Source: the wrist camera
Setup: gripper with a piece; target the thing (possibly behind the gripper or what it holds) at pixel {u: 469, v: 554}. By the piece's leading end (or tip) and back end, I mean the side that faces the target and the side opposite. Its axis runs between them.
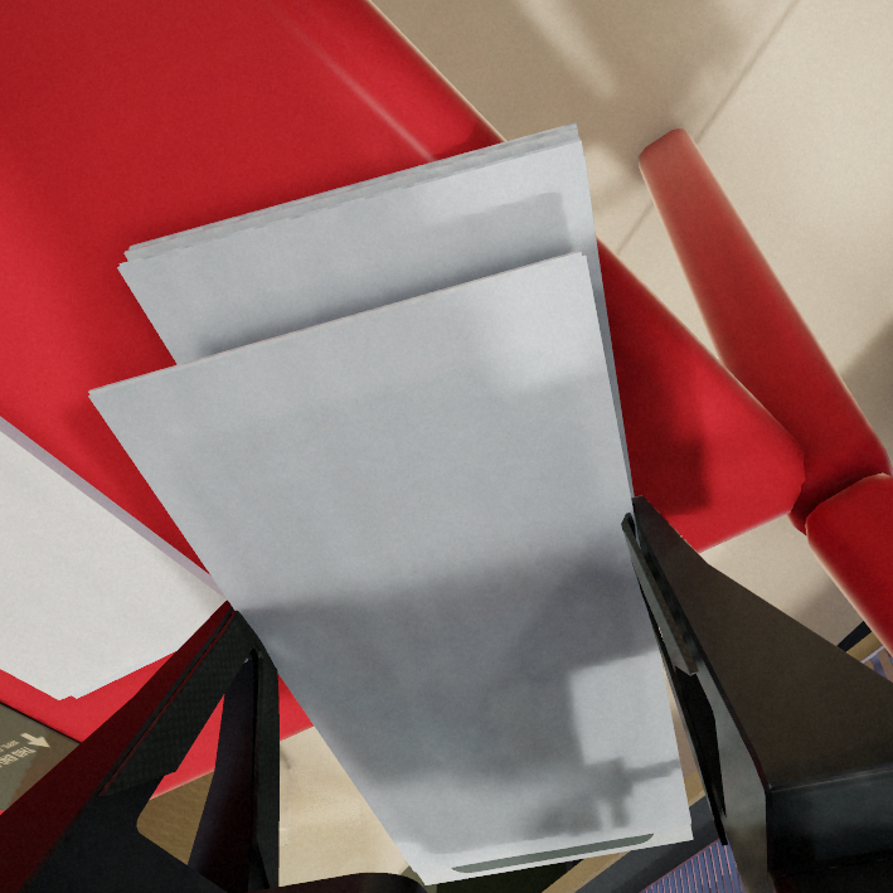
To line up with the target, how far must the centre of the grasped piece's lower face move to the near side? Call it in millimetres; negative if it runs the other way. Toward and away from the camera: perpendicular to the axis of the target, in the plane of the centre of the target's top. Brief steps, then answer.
Leading end at x=476, y=676, target at x=469, y=554
Gap along the axis ≈ 28.5 mm
Pushed straight on, it lands at x=475, y=585
Its miss has a component of 30.5 px to the far side
Scale that way ≈ 2.7 px/mm
Offset = 30.5 / 2.7 = 11.3 mm
Final answer: 11.3

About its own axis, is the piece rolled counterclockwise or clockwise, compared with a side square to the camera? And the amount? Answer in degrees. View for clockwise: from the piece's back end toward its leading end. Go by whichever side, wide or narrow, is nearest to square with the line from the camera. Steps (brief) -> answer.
Across its leading end, its midline runs from x=308, y=711 to x=655, y=639
Square to the camera, that would run from x=295, y=682 to x=654, y=670
So it's rolled about 15° counterclockwise
Final answer: Counterclockwise, 15°

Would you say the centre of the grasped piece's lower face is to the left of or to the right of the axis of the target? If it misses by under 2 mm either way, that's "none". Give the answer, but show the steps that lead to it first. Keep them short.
Leading end at x=476, y=676, target at x=469, y=554
Gap along the axis ≈ 28.5 mm
Pushed straight on, it lands at x=475, y=585
Its miss has a component of 5.6 px right
Scale that way ≈ 3.94 px/mm
Offset = 5.6 / 3.94 = 1.4 mm
Final answer: none

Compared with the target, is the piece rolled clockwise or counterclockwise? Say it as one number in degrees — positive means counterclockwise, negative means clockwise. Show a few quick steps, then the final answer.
Across its leading end, its midline runs from x=308, y=711 to x=655, y=639
Matched to the target, that would run from x=307, y=709 to x=655, y=641
So it's rolled about 1° counterclockwise
Final answer: 1

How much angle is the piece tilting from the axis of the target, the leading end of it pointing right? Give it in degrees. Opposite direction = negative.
-1

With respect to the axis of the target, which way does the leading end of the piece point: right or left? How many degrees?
Left, 1°

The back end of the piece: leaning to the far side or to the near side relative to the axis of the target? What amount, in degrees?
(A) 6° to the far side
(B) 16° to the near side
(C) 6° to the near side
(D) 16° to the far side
C

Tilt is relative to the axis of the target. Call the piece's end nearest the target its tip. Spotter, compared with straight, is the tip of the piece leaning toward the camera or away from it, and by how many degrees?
Away from the camera, 6°

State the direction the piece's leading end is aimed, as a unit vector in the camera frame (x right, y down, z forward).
[-0.04, -0.62, 0.78]

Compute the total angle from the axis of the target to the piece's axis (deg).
6°
